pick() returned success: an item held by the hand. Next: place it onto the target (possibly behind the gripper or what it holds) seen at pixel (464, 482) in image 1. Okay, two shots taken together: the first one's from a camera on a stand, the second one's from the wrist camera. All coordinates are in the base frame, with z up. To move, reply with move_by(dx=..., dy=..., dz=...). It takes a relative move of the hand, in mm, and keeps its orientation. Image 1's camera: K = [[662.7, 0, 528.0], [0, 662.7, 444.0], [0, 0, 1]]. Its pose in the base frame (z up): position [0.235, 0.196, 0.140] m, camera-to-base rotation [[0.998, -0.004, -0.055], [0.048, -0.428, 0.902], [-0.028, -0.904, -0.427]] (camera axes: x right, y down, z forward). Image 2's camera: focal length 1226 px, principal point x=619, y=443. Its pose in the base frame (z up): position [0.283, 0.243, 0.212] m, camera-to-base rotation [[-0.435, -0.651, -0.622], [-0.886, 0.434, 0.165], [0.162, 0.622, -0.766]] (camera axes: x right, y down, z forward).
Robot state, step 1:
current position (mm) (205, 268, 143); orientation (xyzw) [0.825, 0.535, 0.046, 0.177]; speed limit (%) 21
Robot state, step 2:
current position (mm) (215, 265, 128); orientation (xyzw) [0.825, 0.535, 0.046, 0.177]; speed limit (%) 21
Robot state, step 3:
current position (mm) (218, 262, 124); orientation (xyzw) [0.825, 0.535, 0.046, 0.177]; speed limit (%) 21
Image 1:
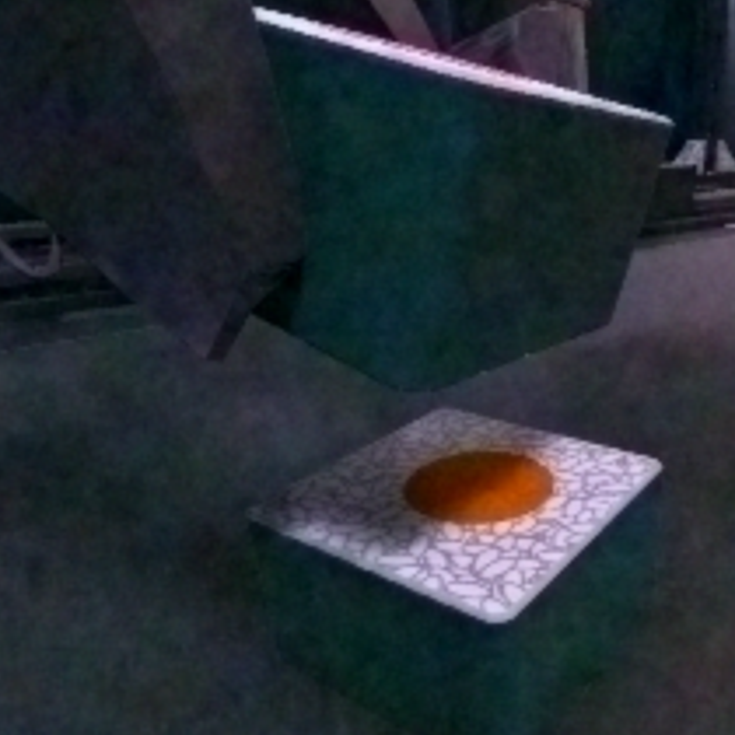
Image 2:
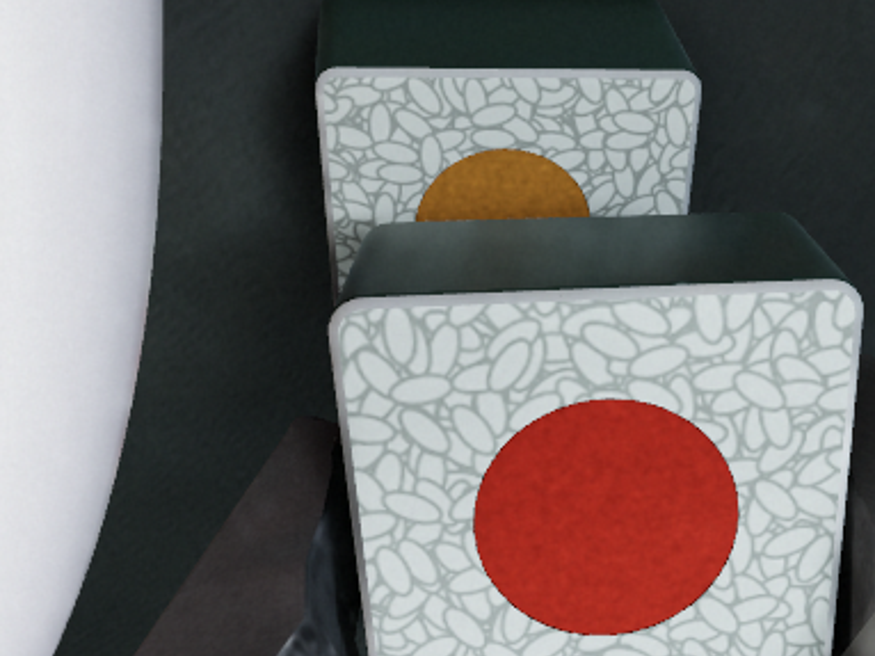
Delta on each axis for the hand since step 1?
(13, -6, -19)
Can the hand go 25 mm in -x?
move_by(dx=-25, dy=0, dz=0)
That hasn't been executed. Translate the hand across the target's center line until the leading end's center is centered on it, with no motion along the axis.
move_by(dx=6, dy=2, dz=0)
